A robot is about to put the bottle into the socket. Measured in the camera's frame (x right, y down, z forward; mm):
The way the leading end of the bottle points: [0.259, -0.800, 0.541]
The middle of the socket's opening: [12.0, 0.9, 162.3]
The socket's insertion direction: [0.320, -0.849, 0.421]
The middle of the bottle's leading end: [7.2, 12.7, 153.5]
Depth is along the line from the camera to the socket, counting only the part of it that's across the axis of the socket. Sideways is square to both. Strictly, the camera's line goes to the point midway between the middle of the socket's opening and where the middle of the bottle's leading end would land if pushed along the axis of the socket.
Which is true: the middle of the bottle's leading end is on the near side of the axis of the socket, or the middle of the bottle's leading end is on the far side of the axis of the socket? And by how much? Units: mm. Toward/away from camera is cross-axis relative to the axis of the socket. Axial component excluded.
3 mm to the near side
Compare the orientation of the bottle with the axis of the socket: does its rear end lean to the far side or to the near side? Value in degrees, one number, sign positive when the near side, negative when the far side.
8
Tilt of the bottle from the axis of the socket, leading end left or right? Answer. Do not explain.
Left
